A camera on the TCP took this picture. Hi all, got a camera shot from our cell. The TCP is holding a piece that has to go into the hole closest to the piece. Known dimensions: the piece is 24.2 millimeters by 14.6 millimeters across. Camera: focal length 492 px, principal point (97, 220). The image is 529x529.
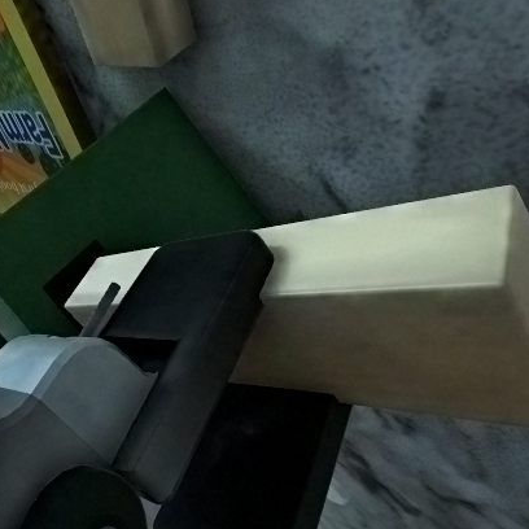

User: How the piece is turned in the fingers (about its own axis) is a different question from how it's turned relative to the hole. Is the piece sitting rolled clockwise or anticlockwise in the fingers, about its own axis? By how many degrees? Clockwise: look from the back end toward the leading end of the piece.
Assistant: 1° anticlockwise
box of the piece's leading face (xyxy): [62, 256, 159, 376]
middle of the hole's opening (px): (106, 306)
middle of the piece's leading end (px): (114, 316)
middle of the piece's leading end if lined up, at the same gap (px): (120, 305)
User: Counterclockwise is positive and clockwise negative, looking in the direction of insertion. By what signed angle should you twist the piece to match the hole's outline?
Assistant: -8°
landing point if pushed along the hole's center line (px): (100, 316)
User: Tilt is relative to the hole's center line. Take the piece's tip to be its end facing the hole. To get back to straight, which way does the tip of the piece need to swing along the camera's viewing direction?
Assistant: Away from the camera
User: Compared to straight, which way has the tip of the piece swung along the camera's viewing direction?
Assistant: Toward the camera
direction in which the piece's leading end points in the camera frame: [-0.59, 0.16, 0.79]
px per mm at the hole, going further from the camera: 3.8
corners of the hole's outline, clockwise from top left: (41, 287), (96, 238), (165, 323), (116, 376)
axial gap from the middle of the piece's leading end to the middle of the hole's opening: 8.8 mm
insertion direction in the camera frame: [-0.36, 0.19, 0.92]
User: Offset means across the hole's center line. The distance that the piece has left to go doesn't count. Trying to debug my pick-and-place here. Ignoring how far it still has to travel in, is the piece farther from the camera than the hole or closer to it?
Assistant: Closer
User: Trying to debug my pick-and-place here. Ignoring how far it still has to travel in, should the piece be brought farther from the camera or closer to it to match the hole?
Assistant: Farther
